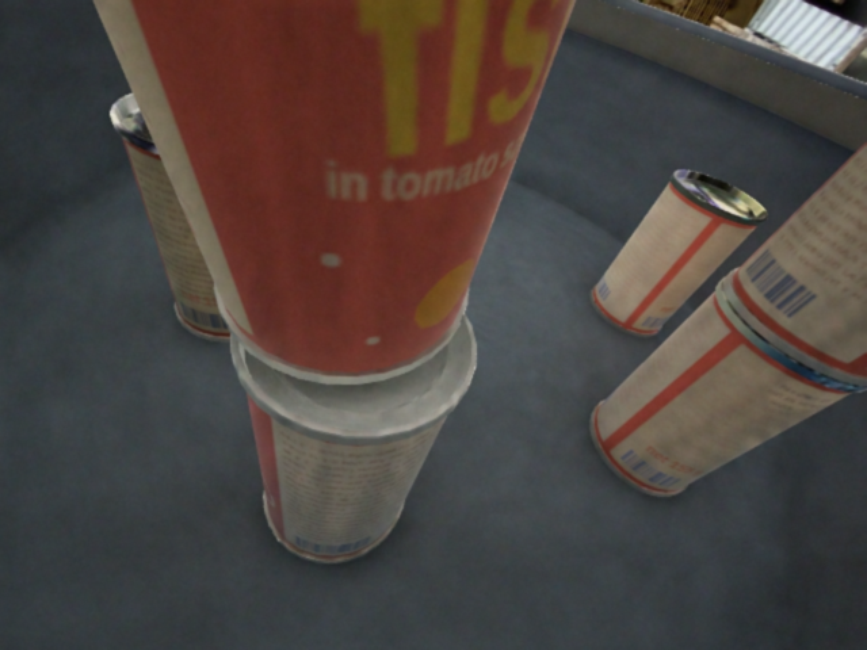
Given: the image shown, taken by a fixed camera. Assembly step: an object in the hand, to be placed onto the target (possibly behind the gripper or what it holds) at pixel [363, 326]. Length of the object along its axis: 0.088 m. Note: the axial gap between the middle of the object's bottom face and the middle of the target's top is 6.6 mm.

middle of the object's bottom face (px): [349, 277]
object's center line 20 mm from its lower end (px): [349, 199]
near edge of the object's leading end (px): [334, 385]
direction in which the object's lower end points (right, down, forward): [-0.17, 0.57, 0.80]
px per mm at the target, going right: 4.8
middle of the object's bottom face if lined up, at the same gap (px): [367, 304]
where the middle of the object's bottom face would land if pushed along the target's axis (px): [347, 299]
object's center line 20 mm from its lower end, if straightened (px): [359, 191]

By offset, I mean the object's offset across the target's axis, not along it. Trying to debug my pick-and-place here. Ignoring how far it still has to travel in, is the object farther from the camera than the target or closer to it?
Farther

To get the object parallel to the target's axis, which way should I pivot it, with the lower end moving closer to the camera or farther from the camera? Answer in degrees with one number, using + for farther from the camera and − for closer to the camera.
-8.3

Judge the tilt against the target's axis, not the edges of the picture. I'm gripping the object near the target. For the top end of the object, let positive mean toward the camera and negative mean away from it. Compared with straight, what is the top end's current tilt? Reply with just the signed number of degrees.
8.3

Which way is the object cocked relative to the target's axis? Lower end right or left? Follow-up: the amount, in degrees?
4.0 degrees right

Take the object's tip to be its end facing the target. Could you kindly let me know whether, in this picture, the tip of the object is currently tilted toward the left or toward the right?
The tip is tilted toward the right.
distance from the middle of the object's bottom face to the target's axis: 8.7 mm
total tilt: 9.2 degrees
